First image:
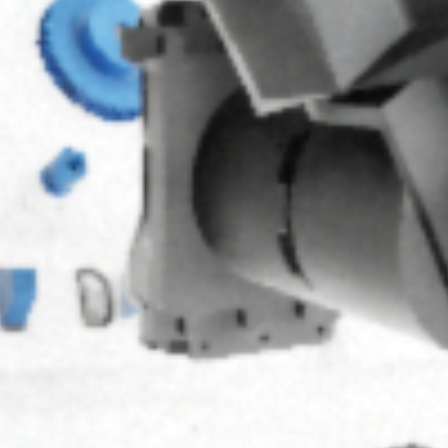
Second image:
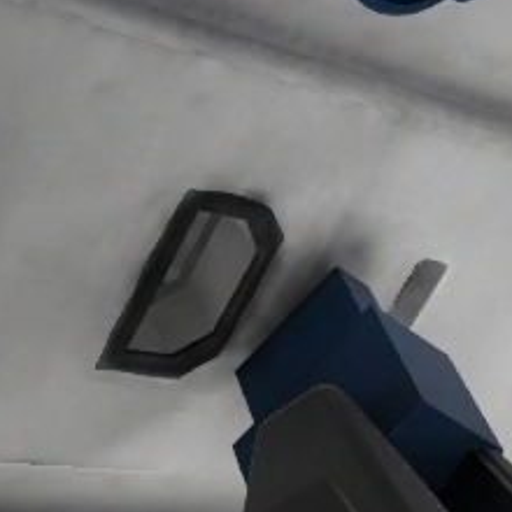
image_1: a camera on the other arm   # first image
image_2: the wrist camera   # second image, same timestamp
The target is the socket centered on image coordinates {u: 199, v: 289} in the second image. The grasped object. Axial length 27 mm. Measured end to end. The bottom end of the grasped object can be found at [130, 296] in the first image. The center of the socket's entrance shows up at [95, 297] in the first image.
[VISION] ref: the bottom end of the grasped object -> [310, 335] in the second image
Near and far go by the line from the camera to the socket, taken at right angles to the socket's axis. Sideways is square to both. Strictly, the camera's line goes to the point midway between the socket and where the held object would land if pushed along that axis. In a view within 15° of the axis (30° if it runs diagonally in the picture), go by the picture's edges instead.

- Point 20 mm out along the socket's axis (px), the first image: [123, 278]
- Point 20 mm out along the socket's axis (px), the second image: [283, 415]
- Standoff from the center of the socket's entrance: 3.8 mm
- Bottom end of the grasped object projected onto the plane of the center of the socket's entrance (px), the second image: [294, 313]
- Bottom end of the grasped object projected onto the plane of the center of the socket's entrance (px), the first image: [125, 300]
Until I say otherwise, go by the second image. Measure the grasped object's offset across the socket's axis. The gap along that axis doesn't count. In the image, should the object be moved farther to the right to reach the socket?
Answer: No
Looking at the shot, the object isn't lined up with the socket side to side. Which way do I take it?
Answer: Left
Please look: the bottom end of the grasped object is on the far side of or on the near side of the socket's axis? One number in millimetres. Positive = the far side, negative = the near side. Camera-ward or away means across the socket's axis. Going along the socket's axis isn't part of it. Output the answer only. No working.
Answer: 11.6
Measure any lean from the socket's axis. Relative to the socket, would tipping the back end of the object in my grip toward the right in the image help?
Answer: Yes
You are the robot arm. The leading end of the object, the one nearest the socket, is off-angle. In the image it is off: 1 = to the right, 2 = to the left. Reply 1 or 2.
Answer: 1
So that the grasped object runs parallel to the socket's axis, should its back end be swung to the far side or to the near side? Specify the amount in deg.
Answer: Far side, 10°
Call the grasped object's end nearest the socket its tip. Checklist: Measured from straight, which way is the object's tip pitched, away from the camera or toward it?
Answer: The tip is pitched 10° away from the camera.
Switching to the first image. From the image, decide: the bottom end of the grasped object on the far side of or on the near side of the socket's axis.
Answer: Far side
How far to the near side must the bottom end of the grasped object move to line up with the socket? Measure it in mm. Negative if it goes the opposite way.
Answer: 11.3
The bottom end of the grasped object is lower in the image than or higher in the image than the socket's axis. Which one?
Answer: Lower
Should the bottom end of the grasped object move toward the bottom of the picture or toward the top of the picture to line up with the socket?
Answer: Up
